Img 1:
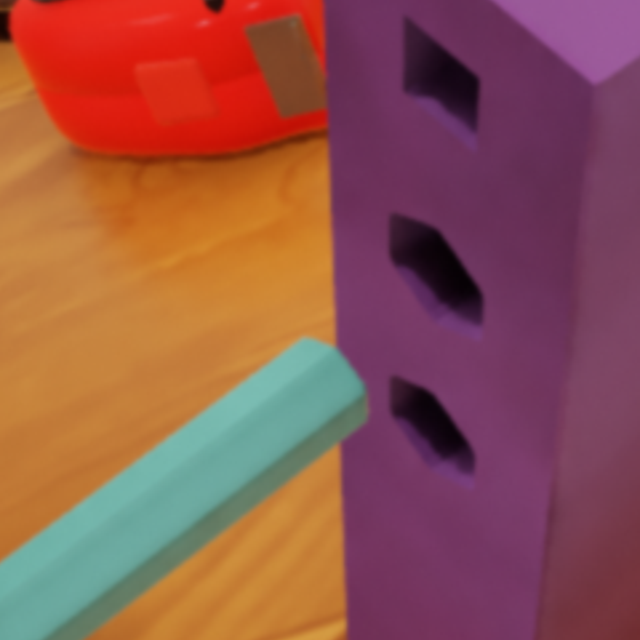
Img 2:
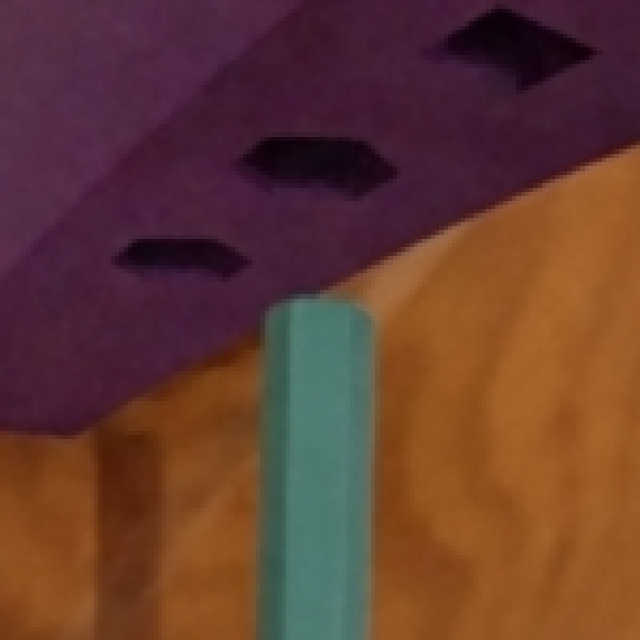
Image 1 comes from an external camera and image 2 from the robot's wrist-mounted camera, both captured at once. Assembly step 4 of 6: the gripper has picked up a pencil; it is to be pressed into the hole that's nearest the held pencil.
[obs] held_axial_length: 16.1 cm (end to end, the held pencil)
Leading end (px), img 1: (339, 376)
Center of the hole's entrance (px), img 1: (435, 276)
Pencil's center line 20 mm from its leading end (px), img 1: (155, 515)
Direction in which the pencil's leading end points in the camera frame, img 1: [0.70, -0.59, 0.40]
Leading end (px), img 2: (320, 311)
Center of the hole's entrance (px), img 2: (315, 168)
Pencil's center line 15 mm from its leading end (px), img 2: (315, 484)
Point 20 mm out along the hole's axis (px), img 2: (306, 387)
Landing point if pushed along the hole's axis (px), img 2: (324, 180)
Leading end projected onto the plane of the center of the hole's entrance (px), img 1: (449, 299)

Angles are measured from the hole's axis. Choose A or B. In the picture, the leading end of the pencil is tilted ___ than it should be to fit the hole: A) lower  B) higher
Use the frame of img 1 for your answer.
B

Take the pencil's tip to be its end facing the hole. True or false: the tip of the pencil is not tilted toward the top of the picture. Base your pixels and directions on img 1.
False
